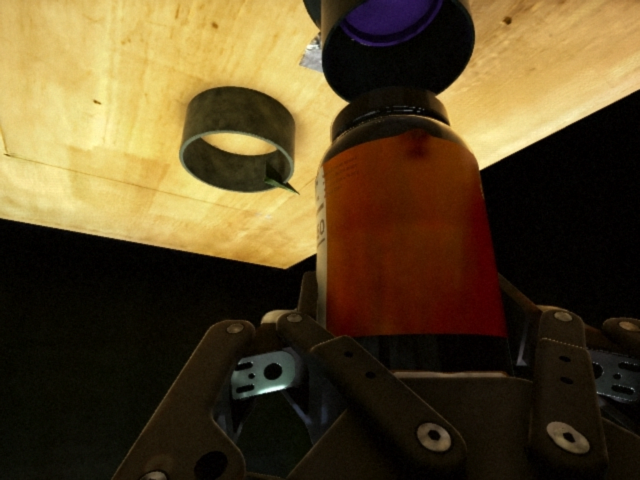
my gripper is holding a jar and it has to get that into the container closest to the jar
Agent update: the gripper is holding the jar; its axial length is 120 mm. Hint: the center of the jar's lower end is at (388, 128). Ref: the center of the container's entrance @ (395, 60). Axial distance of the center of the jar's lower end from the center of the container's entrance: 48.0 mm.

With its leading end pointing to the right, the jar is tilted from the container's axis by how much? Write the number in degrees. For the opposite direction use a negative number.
0
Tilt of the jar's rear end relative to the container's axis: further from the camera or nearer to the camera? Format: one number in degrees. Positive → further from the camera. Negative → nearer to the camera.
1
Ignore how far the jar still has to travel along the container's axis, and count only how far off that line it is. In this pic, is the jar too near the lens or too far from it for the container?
Too near
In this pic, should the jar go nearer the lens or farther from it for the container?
Farther
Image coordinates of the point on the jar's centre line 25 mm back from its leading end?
(392, 174)
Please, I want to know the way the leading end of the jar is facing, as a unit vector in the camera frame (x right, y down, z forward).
[-0.01, -0.94, 0.35]
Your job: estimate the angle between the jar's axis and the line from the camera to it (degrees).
54 degrees
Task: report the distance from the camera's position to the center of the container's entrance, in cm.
22.4 cm
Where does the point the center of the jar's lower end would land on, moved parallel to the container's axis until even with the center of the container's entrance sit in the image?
(382, 53)
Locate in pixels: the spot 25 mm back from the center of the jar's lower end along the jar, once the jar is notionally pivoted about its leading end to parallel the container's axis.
(391, 174)
